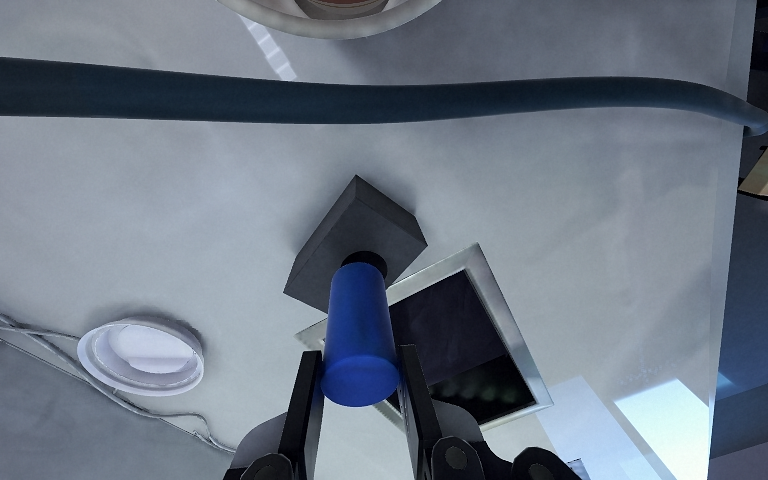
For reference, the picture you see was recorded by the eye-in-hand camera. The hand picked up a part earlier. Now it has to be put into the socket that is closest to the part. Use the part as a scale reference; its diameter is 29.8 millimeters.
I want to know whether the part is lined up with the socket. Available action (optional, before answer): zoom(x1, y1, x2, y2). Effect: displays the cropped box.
zoom(240, 190, 470, 420)
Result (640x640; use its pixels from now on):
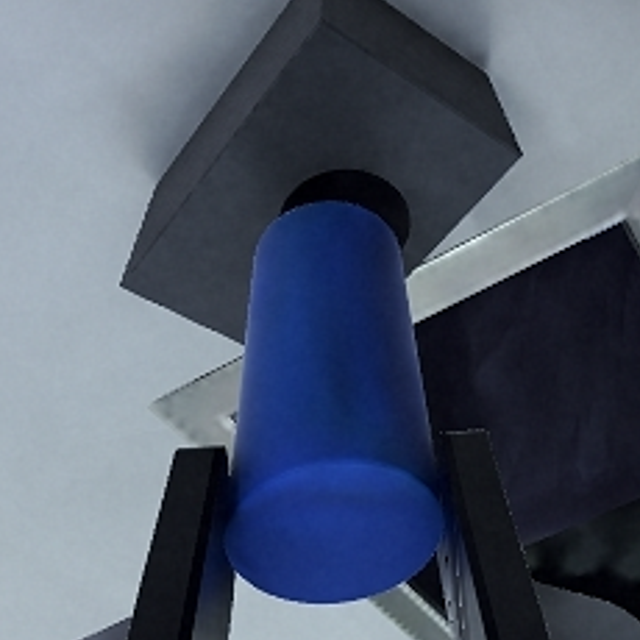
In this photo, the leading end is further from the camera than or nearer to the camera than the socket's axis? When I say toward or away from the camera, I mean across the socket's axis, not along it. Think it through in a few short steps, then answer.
Leading end at (328, 262), socket at (344, 226)
Gap along the axis ≈ 20.2 mm
Pushed straight in, it lands at (327, 206)
Its miss has a component of 20.4 px nearer to the camera
Scale that way ≈ 3.62 px/mm
Offset = 20.4 / 3.62 = 5.6 mm
=> Nearer
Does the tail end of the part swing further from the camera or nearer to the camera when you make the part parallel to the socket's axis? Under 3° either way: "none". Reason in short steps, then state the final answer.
Leading end at (328, 262)
50 mm back along its center line: (335, 468)
If it were straight, that would be at (328, 476)
The difference has a component of 7.5 px nearer to the camera
At about 4.55 px/mm, that's 7.5 / 4.55 = 1.6 mm
Its tail end leans asin(1.6 / 50) = 2° that way, so its leading end points further from the camera
=> none
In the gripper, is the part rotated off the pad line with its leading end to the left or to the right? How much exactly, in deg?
0°
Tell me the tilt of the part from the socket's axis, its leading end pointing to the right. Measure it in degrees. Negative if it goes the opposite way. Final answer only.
-1
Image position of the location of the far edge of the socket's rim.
(345, 278)
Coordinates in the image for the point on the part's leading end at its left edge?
(253, 265)
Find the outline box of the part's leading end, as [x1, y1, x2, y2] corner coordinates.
[254, 200, 400, 319]
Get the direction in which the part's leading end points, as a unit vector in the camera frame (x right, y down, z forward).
[-0.10, -0.46, 0.88]
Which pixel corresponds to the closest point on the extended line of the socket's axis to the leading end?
(346, 283)
